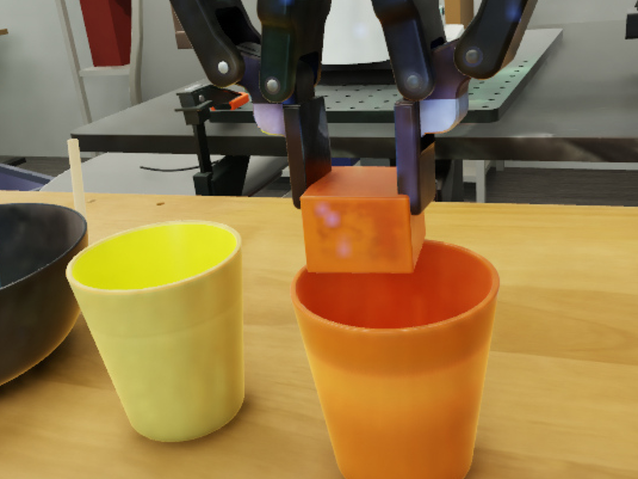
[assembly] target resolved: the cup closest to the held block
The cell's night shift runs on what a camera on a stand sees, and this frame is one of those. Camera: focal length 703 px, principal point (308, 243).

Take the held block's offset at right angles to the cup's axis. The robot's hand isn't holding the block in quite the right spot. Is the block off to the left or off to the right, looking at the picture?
It's off to the left.
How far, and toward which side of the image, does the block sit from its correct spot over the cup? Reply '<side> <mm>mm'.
left 8mm
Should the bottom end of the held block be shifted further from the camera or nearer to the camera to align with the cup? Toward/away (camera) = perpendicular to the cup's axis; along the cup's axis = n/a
further
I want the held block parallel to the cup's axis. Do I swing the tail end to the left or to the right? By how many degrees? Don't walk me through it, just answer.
0°
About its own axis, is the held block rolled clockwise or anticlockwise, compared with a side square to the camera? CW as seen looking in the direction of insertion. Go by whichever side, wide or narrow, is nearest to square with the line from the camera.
clockwise
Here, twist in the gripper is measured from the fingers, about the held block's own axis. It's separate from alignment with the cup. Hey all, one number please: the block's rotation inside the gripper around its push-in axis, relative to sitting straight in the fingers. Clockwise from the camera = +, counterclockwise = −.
-10°
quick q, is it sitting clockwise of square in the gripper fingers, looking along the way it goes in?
no
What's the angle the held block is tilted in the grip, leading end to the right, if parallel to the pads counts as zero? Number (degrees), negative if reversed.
0
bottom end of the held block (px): (369, 253)
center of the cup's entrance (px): (392, 279)
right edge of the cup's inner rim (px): (491, 272)
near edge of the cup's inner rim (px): (397, 328)
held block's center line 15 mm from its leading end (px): (366, 214)
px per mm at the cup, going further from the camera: 1.2
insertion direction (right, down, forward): [0.11, 0.92, 0.38]
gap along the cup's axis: 12 mm
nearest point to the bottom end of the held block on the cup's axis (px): (390, 248)
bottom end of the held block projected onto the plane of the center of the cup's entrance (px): (371, 284)
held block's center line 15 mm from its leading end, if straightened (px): (366, 215)
